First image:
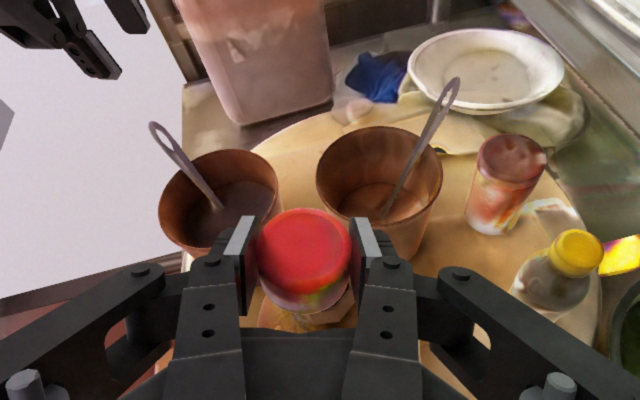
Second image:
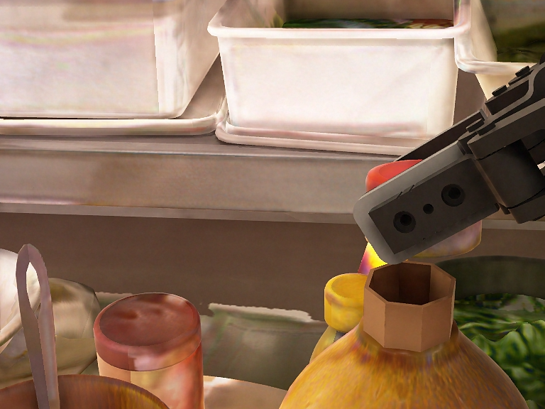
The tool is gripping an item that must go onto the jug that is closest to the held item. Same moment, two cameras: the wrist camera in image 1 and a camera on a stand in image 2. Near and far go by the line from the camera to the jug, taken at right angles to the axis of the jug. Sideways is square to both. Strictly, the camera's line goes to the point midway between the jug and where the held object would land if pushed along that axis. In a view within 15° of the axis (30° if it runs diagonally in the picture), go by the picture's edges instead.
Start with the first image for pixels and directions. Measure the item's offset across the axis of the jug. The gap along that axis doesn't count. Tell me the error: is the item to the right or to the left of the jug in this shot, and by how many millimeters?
To the left, 5 millimeters

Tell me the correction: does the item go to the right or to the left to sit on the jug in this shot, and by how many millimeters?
To the right, 5 millimeters

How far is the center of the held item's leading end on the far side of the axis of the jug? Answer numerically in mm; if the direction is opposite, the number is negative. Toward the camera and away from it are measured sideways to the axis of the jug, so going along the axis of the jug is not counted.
-2

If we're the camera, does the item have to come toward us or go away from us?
away from us

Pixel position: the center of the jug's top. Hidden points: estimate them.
(319, 280)

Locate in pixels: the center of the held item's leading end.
(304, 272)

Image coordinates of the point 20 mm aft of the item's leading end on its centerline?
(304, 247)

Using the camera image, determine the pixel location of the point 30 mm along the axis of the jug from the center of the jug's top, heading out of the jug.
(308, 249)

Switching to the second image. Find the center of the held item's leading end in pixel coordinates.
(422, 239)

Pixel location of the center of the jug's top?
(410, 282)

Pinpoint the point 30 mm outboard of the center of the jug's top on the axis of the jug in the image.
(413, 199)

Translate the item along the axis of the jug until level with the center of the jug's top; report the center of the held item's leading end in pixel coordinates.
(420, 289)

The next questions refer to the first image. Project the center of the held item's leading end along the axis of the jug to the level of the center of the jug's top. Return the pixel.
(311, 289)
